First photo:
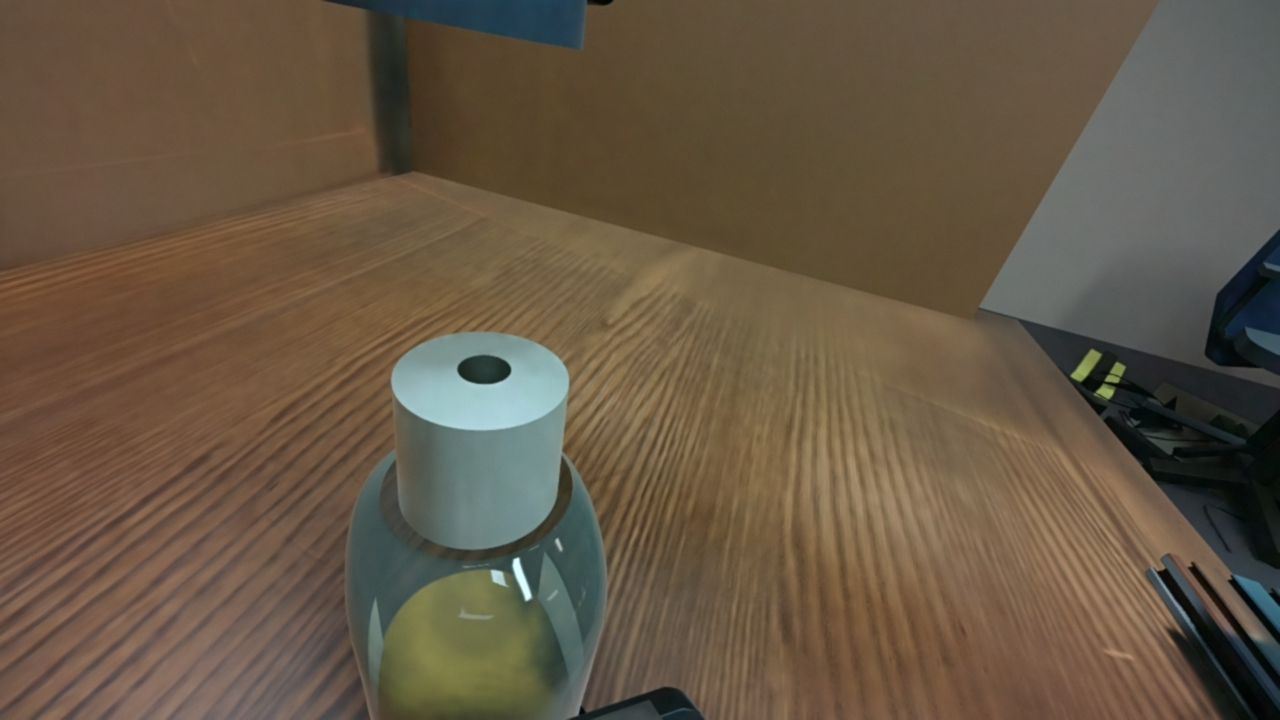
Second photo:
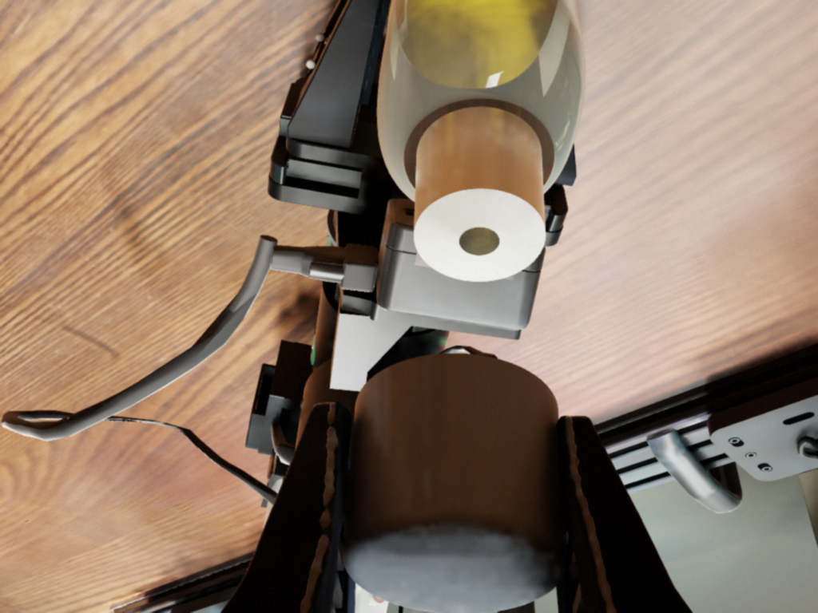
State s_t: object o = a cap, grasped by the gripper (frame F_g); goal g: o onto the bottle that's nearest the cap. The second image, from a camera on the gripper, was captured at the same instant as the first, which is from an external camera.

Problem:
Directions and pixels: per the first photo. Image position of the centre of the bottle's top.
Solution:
[484, 369]

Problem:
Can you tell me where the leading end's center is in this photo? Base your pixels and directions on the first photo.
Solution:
[439, 21]

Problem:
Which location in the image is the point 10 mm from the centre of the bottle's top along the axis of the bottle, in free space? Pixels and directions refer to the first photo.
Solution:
[486, 312]

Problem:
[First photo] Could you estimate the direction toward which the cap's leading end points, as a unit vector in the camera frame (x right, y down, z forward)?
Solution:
[-0.17, 0.84, 0.51]

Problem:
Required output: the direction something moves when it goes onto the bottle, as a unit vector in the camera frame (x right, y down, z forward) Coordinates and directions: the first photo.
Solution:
[-0.18, 0.83, 0.52]

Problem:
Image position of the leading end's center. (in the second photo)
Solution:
[456, 415]

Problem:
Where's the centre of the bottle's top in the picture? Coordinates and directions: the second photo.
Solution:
[479, 241]

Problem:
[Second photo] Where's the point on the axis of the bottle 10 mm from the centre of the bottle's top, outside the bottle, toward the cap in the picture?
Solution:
[479, 279]

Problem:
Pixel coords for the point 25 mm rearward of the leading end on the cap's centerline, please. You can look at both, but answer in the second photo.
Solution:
[454, 565]

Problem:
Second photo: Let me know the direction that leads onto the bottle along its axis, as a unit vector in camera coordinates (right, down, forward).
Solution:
[0.05, -0.77, 0.64]

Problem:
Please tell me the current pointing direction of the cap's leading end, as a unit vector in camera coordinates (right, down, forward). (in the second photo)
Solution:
[0.05, -0.75, 0.66]

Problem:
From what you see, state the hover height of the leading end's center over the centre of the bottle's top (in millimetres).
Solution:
44 mm

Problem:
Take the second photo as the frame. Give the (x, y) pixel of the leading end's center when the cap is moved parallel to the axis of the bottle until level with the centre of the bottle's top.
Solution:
[459, 219]

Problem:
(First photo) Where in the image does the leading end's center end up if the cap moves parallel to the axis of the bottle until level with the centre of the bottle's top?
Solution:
[446, 353]

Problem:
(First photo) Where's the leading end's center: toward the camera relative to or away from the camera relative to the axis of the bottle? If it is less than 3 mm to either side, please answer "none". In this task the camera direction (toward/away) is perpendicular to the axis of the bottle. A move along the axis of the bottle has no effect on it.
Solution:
away

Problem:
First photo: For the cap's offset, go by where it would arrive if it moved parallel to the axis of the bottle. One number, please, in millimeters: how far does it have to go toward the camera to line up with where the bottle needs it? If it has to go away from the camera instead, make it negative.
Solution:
+4 mm

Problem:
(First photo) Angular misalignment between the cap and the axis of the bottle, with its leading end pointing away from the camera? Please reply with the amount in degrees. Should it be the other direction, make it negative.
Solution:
-1
